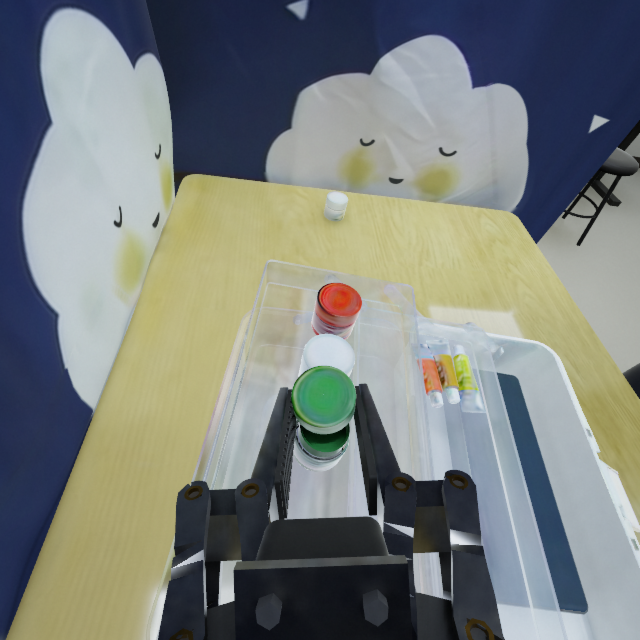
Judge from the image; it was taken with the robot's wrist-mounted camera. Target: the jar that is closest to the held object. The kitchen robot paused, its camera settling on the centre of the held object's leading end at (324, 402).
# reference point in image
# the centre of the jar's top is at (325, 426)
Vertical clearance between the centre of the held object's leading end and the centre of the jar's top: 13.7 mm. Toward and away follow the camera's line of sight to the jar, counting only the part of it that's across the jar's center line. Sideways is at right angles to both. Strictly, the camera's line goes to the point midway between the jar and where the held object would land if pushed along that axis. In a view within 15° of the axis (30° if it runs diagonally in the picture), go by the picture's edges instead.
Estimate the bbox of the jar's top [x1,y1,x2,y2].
[300, 402, 349, 452]
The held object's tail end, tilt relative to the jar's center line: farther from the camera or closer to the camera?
Closer
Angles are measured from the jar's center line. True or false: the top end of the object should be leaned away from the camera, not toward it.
True
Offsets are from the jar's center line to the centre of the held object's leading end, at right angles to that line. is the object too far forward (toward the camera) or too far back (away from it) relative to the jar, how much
too far back, 6 mm
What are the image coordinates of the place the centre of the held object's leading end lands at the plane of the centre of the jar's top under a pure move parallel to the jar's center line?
(320, 412)
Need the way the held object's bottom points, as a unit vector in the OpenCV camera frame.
[0.05, 0.55, 0.83]
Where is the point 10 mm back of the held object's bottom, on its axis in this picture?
(323, 395)
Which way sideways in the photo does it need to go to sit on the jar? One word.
right
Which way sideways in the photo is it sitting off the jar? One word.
left
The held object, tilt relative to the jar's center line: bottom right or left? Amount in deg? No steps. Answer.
9.0° right
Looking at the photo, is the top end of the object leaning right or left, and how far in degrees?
Left, 9.0°
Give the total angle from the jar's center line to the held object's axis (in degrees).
12.6
